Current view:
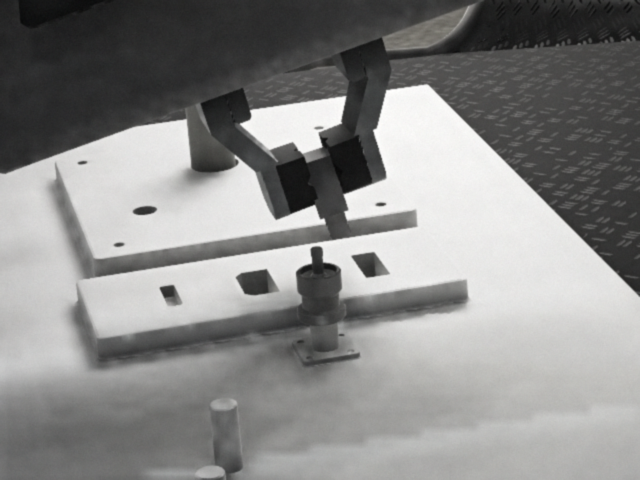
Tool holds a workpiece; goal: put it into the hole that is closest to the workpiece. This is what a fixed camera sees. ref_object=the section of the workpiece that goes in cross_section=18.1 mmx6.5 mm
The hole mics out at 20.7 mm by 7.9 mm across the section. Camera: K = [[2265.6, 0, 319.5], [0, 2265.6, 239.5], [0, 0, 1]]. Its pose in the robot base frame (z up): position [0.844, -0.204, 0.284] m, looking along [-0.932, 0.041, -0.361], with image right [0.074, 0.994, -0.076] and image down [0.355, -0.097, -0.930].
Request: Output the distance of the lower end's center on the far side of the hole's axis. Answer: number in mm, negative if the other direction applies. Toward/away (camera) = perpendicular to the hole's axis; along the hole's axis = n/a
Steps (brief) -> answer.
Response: Lower end at [337, 227], hole at [370, 264]
Gap along the axis ≈ 14.1 mm
Pushed straight in, it lands at [341, 268]
Its miss has a component of 2.1 px towards the camera
Scale that way ≈ 1.17 px/mm
Offset = 2.1 / 1.17 = 1.8 mm
Answer: -1.8
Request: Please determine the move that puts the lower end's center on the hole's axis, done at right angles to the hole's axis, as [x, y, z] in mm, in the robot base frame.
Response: [-1.3, 9.4, 0.0]
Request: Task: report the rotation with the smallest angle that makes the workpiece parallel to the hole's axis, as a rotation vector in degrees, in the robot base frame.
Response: [-12, -1, 0]
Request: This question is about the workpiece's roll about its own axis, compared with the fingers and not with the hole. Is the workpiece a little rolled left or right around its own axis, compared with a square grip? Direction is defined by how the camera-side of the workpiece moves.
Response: Left
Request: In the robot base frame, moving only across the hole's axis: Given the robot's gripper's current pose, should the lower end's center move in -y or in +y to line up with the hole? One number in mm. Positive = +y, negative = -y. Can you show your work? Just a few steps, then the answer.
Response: Move right ≈ 9.4 mm, along [0.06, 1.00, 0.00]
Move away from the camera ≈ 1.8 mm, along [-1.00, 0.06, 0.00]
y: 9.4 × 1.0 + 1.8 × 0.06 = 9.5 mm
Answer: +9.5
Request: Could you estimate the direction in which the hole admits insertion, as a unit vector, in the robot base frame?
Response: [0.00, 0.00, -1.00]
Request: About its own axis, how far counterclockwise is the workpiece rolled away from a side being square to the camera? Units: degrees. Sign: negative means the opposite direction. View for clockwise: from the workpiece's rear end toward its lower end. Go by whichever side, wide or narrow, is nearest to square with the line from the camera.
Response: +1
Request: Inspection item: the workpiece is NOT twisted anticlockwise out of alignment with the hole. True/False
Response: True
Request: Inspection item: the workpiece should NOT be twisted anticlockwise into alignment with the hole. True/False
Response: False
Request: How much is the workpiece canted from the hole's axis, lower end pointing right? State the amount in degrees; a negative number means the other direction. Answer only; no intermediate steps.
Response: +12
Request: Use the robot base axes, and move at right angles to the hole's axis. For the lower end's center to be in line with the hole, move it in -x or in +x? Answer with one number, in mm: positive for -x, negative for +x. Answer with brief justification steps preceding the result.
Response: Move right ≈ 9.4 mm, along [0.06, 1.00, 0.00]
Move away from the camera ≈ 1.8 mm, along [-1.00, 0.06, 0.00]
x: 9.4 × 0.06 + 1.8 × -1.0 = -1.2 mm
Answer: +1.2
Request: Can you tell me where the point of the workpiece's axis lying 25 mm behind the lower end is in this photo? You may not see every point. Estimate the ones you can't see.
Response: [315, 156]
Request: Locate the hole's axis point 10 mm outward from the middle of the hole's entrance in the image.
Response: [368, 235]
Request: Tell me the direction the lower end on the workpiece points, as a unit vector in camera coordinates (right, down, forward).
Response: [0.29, 0.88, 0.37]
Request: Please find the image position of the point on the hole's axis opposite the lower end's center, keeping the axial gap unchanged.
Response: [367, 223]
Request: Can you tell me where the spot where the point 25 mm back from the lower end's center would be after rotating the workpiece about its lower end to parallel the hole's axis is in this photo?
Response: [332, 153]
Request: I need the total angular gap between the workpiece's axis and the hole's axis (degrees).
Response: 12°
